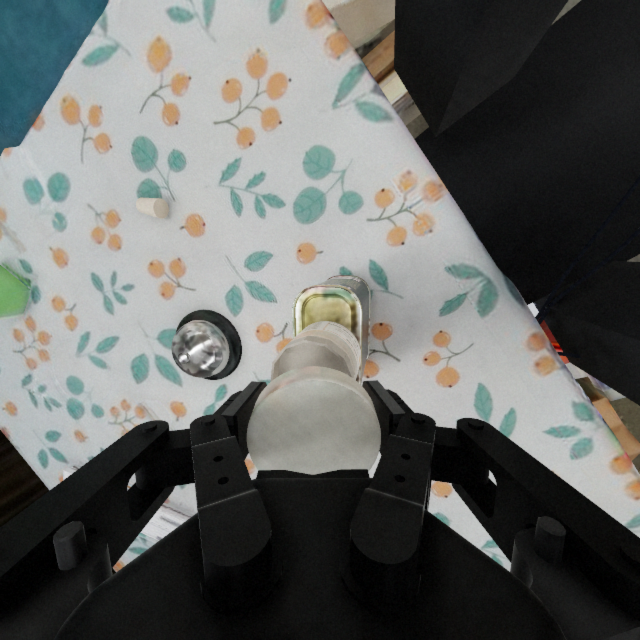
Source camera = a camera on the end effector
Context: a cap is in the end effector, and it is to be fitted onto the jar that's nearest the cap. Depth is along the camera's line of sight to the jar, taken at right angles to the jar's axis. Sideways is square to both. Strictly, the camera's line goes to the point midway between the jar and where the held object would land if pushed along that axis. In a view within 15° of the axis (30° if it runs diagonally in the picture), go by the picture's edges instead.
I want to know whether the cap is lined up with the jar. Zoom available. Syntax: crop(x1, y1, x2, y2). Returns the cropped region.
crop(170, 280, 430, 540)
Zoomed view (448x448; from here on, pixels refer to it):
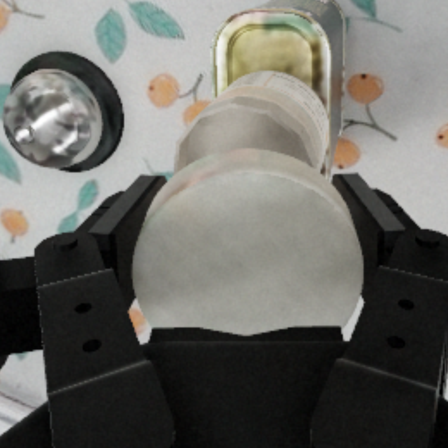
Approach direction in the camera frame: [0.23, -0.22, 0.95]
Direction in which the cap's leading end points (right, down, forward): [-0.01, -0.25, 0.97]
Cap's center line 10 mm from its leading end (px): (248, 272)
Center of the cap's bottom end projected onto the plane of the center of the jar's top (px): (276, 184)
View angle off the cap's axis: 34 degrees
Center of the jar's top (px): (241, 174)
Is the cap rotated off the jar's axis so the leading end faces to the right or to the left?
Left
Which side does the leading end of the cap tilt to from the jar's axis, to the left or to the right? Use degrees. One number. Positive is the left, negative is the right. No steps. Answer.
13
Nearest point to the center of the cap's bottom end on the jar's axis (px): (205, 233)
